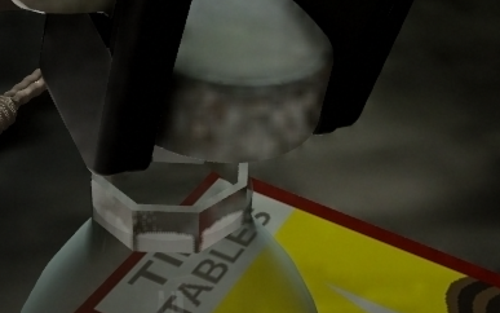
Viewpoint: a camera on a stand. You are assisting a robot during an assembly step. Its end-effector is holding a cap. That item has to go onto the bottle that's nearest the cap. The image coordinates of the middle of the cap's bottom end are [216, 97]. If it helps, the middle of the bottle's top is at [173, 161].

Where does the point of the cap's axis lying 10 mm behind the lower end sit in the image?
[226, 37]

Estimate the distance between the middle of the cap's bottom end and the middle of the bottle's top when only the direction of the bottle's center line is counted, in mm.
16.2 mm

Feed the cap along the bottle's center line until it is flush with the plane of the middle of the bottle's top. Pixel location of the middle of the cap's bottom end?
[212, 184]

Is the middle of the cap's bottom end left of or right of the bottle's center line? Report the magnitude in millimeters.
right, 5.9 mm

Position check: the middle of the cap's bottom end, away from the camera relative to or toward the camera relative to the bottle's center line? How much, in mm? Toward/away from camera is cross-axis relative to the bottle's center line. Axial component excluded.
toward, 5.4 mm

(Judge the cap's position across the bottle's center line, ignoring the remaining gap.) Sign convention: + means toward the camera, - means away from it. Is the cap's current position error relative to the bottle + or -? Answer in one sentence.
The error is +.

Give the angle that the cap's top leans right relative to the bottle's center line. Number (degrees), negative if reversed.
6

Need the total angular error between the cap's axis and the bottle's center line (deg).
6°
